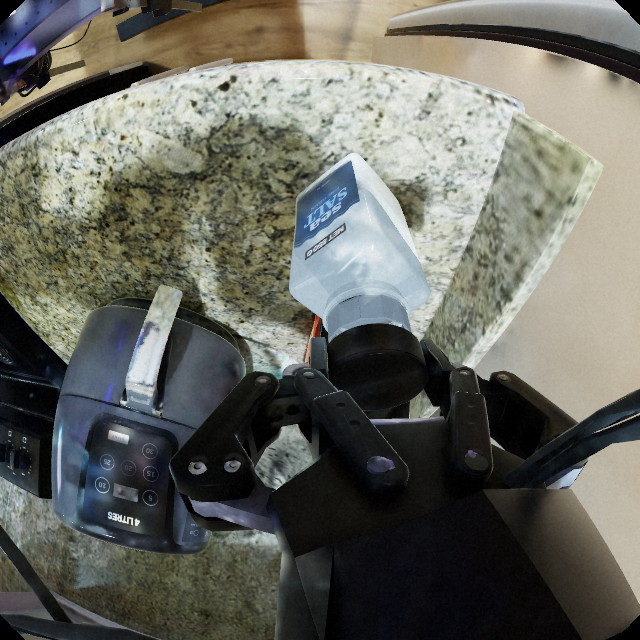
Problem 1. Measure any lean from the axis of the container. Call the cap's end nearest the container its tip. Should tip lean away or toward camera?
toward

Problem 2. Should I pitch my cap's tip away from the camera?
No.

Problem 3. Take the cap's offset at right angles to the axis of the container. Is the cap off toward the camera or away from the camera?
toward the camera

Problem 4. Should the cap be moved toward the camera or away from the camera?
away from the camera
